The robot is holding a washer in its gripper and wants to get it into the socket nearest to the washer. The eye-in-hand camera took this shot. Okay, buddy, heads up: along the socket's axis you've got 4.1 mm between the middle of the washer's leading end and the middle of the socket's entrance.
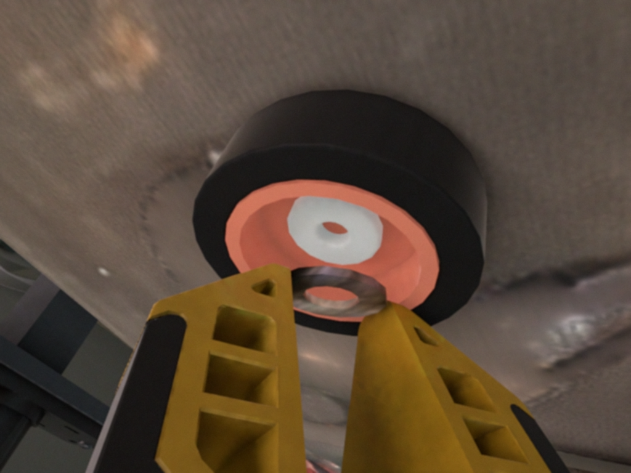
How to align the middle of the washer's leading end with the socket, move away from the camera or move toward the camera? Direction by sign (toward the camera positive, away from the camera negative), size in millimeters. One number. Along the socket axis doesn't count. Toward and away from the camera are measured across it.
4.3
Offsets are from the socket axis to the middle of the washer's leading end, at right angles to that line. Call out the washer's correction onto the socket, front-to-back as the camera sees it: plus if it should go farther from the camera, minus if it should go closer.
-4.3 mm
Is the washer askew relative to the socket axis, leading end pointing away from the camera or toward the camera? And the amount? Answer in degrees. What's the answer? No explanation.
toward, 10 degrees
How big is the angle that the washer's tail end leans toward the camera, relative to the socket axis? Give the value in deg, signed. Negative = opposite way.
-10
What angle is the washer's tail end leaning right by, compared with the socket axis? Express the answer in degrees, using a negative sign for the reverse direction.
9
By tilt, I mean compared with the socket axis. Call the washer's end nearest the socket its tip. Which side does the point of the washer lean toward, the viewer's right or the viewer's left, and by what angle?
The viewer's left, 9°
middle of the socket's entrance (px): (325, 262)
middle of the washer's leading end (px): (332, 290)
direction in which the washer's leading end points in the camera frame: [0.13, -0.86, 0.49]
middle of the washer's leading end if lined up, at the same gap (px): (320, 275)
